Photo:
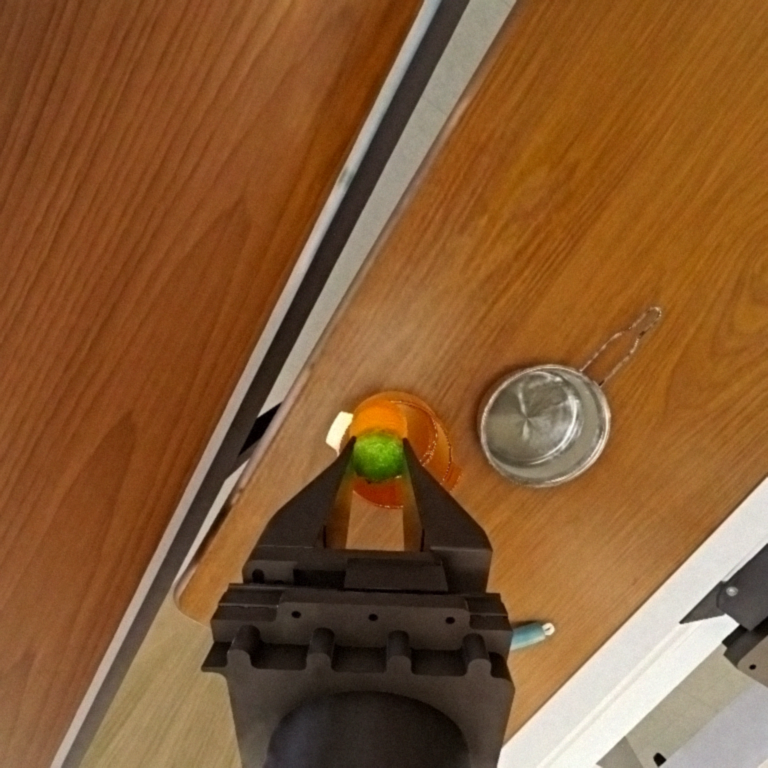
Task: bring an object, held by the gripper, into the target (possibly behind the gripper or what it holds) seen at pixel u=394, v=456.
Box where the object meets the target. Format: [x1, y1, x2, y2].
[160, 180, 500, 520]
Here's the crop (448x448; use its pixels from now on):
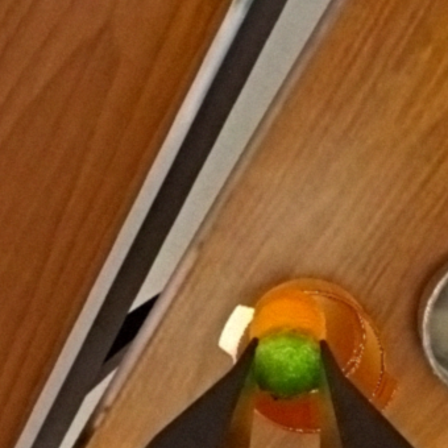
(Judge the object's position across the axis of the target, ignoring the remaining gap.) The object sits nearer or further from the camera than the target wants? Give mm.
Nearer, 26.4 mm.
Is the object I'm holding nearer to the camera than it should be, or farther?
It's nearer than it should be.
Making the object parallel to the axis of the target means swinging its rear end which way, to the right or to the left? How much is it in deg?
Right, 0.3 degrees
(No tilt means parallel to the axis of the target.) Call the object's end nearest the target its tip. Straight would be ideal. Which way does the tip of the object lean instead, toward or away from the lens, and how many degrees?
Toward the lens, 7.5°
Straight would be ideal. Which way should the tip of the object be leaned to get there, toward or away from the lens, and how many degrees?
Away from the lens, 7.5°
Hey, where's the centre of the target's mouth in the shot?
(309, 364)
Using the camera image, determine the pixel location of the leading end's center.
(288, 321)
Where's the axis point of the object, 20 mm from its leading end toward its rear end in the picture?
(287, 340)
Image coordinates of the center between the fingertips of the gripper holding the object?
(291, 350)
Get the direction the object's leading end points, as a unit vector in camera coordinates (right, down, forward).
[0.01, -0.31, 0.95]
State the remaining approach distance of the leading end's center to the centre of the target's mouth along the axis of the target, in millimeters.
4.8 mm
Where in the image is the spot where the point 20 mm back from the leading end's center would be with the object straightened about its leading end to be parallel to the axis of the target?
(287, 335)
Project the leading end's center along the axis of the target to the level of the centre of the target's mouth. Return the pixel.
(289, 318)
